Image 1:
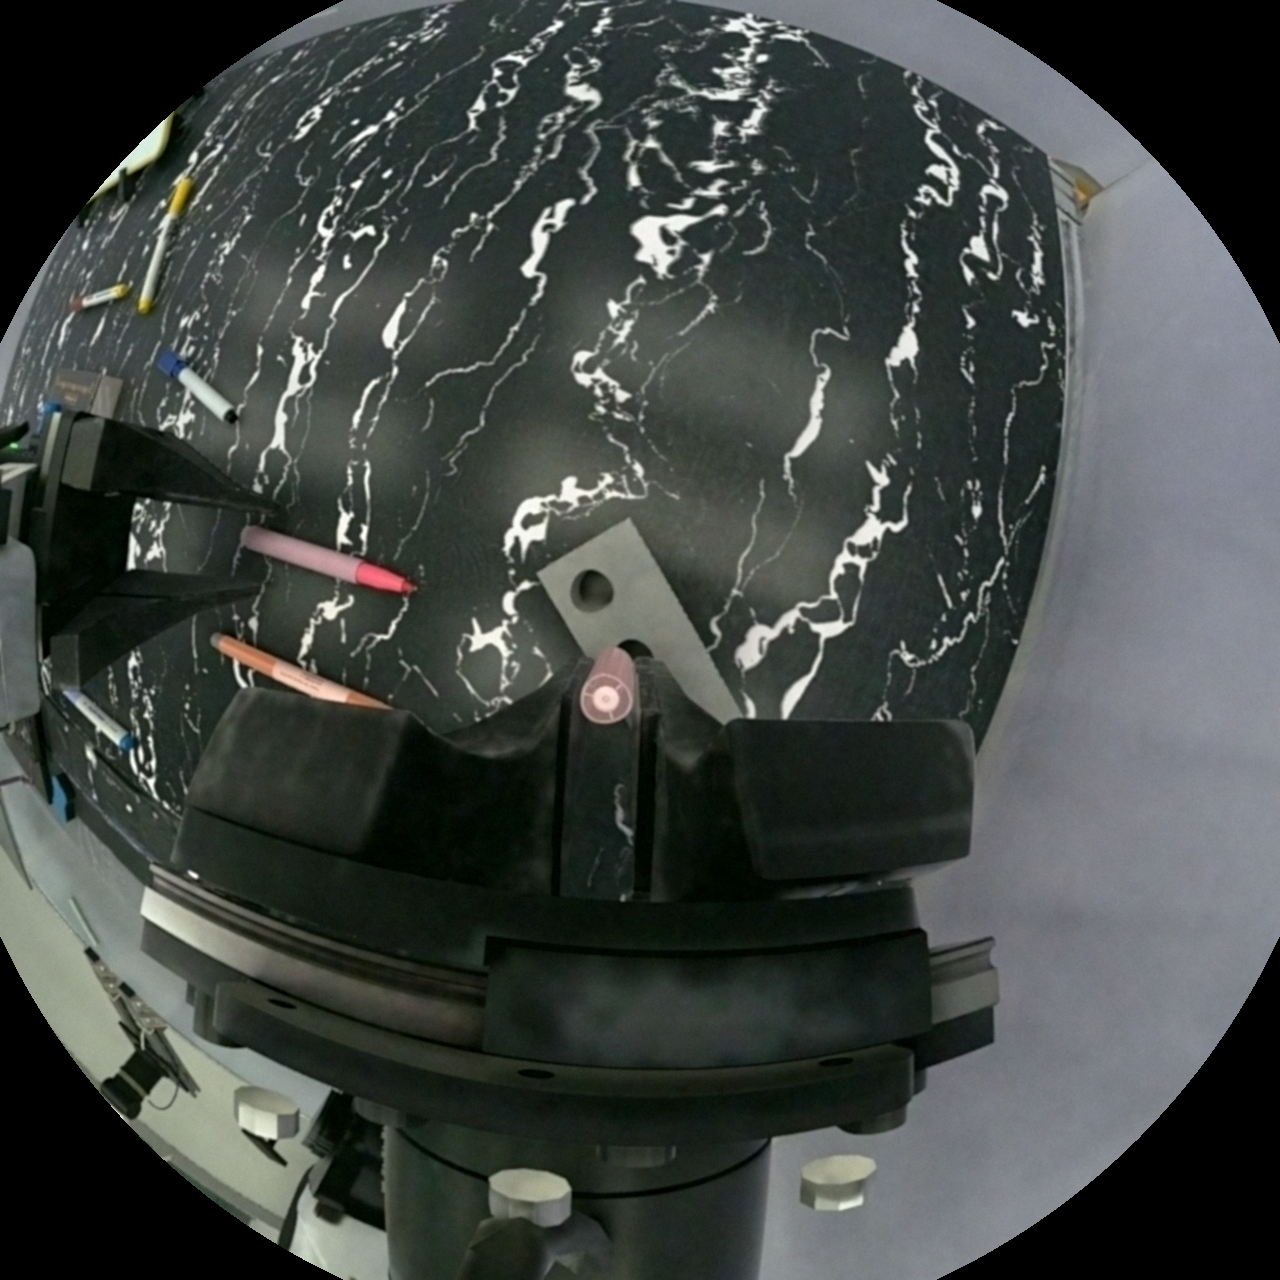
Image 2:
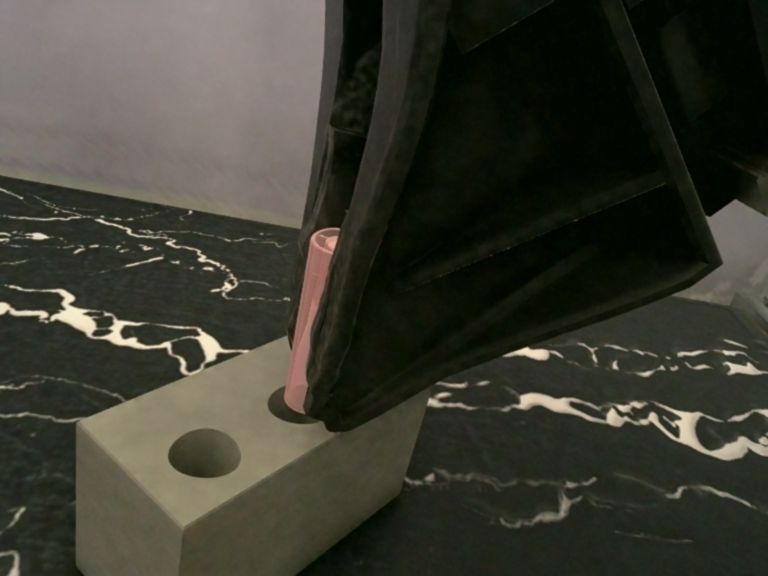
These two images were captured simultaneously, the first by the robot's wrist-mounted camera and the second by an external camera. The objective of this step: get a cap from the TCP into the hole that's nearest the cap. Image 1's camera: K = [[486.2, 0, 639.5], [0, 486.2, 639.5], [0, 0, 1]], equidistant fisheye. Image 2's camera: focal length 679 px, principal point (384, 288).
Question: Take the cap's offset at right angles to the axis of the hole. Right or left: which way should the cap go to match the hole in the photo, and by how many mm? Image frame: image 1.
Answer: Right, 5.7 mm
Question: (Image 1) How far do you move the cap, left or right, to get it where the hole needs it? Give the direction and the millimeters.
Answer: 5.7 mm right
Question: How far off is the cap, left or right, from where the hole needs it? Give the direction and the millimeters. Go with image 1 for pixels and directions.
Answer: 5.7 mm left
